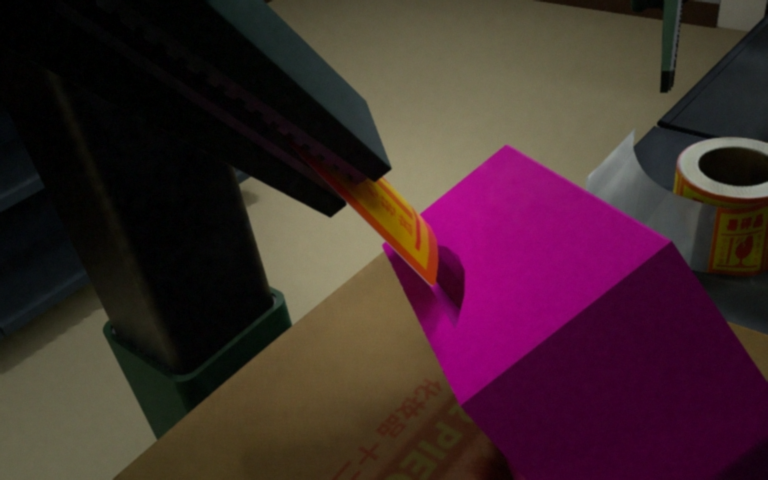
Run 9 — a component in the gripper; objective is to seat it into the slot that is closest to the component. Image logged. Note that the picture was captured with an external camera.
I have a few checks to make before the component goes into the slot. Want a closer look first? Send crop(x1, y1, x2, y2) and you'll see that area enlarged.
crop(260, 140, 520, 400)
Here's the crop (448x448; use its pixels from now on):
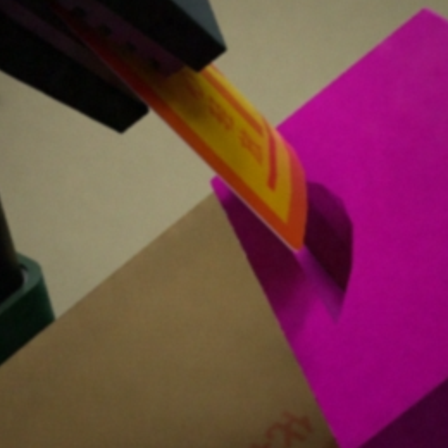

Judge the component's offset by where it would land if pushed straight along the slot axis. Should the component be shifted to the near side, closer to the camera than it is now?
Yes

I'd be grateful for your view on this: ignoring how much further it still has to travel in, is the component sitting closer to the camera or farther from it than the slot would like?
farther

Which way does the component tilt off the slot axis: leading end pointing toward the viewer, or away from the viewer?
Away

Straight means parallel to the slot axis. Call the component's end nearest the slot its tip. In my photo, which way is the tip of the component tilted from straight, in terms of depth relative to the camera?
Away from the camera

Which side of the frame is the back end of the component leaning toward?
Left

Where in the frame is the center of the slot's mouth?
(314, 221)

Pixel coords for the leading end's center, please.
(274, 167)

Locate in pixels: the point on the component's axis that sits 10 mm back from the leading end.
(227, 119)

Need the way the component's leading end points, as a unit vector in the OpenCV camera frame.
[0.66, 0.66, 0.36]

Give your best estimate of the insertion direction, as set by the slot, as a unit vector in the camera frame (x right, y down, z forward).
[0.61, 0.72, 0.33]

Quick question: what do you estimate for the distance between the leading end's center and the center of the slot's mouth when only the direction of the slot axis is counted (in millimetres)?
6.1

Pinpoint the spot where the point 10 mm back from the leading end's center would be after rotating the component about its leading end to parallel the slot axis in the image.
(231, 114)

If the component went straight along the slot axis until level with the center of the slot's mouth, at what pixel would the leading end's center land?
(300, 197)
